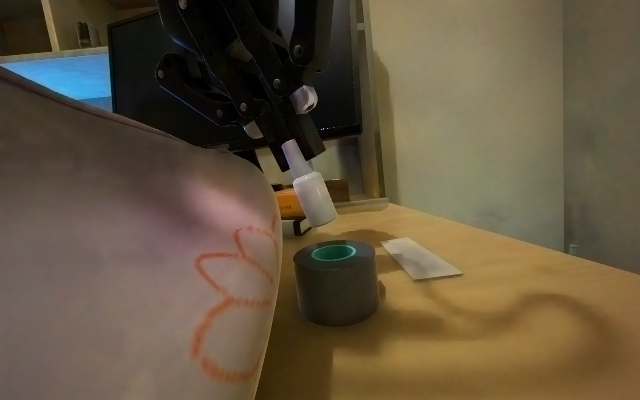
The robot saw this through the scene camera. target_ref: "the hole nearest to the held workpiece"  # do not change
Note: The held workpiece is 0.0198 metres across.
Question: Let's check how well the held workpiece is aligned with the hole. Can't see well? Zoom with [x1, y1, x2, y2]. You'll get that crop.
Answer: [200, 120, 380, 300]
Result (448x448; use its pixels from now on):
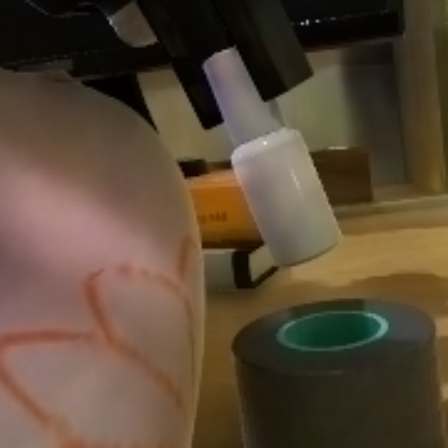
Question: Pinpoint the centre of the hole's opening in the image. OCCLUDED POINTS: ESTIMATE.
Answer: [332, 328]
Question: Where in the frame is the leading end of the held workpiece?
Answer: [309, 253]
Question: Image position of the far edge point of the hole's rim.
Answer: [329, 313]
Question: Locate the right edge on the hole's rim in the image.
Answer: [380, 323]
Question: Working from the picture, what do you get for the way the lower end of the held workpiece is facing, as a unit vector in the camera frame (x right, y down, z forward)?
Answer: [0.38, 0.92, 0.11]
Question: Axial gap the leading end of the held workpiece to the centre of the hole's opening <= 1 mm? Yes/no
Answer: No
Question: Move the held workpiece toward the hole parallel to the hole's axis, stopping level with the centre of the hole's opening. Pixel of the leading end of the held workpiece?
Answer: [317, 325]
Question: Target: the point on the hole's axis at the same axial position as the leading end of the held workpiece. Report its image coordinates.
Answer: [323, 254]
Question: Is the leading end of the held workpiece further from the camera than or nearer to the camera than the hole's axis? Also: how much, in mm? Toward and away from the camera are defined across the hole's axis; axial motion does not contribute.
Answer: Further, 4 mm
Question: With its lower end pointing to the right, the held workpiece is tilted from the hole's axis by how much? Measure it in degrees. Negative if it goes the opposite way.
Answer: 16
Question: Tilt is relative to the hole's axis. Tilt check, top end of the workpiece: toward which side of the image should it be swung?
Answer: Right
